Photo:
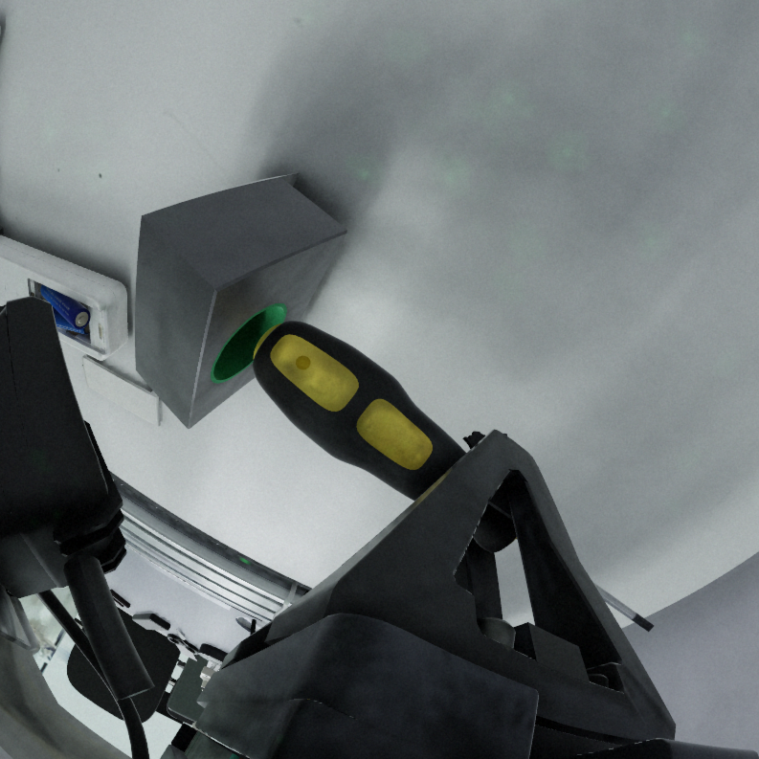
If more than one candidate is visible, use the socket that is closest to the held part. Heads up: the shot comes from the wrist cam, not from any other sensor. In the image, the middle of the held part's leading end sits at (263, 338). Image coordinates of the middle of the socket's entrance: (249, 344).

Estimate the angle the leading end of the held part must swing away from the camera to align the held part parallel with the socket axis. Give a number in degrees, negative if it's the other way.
-1

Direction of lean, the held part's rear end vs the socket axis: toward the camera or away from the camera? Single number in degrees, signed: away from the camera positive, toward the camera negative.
-1

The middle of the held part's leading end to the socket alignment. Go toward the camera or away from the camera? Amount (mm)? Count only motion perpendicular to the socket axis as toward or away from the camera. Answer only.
away, 5.2 mm

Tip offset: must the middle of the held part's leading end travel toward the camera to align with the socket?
no

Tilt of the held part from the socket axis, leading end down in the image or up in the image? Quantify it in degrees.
down, 5°

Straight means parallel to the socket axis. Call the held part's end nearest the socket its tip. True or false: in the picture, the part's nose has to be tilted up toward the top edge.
True
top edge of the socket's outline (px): (283, 308)
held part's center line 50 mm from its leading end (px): (413, 454)
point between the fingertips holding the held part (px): (482, 481)
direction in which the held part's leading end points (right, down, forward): [-0.79, -0.61, 0.00]
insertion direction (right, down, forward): [-0.74, -0.68, -0.01]
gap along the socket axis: 3.6 mm
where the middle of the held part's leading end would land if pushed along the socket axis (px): (254, 329)
